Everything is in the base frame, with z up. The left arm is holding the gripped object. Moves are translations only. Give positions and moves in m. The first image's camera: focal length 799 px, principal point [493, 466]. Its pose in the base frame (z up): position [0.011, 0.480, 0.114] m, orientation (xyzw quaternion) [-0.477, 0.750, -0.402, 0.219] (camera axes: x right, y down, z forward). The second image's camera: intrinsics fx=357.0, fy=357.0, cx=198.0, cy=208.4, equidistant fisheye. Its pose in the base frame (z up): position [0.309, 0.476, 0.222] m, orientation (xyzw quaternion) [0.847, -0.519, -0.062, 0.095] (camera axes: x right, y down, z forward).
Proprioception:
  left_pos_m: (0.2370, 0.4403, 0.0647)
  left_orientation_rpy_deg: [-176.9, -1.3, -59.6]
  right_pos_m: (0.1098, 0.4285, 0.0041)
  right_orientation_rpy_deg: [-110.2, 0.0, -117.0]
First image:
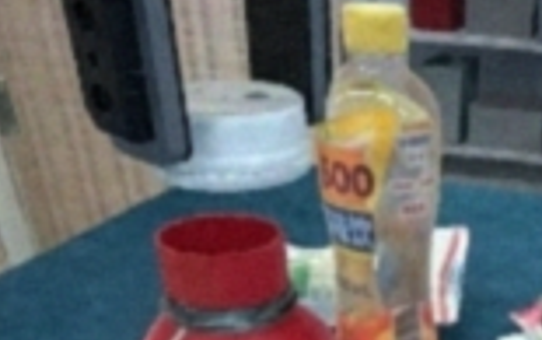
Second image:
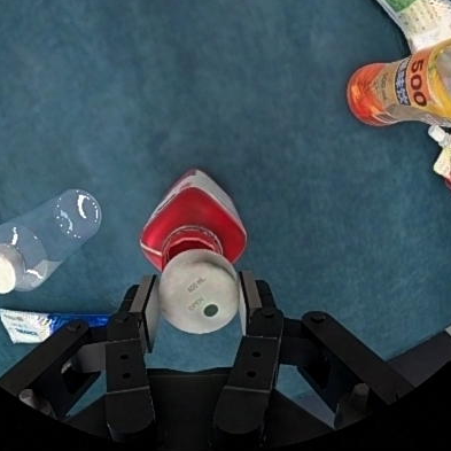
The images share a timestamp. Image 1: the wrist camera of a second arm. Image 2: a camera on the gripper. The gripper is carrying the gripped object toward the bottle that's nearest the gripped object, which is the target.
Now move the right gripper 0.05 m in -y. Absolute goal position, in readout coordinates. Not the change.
(0.1098, 0.3785, 0.0041)

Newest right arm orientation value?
[-110.2, 0.0, -117.0]
